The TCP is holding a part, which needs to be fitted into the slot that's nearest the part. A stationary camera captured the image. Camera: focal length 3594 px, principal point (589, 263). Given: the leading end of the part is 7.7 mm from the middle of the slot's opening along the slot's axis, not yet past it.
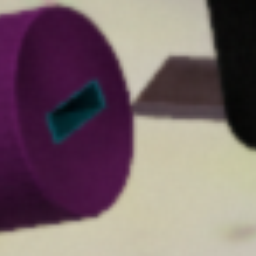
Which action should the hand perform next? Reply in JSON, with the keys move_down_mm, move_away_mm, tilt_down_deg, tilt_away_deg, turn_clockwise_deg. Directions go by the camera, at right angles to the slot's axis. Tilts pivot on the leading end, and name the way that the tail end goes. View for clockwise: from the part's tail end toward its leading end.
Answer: {"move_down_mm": 1.5, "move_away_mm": -4.7, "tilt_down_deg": -11, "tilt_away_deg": -1, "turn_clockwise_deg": 14}
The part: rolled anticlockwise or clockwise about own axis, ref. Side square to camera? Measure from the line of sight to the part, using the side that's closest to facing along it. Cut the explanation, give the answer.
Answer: Anticlockwise
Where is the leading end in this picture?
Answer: (151, 85)
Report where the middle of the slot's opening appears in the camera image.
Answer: (76, 111)
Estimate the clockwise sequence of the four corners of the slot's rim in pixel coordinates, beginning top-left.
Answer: (49, 115), (94, 81), (102, 106), (57, 141)
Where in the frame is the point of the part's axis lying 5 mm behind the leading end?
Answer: (189, 87)
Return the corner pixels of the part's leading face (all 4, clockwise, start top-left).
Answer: (167, 54), (171, 68), (134, 116), (130, 102)
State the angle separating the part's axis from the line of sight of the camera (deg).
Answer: 61
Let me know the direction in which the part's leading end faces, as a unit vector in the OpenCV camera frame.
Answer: [-0.92, -0.07, 0.38]
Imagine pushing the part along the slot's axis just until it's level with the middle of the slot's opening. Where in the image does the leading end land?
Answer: (95, 95)
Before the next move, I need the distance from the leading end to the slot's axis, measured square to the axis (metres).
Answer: 0.0049
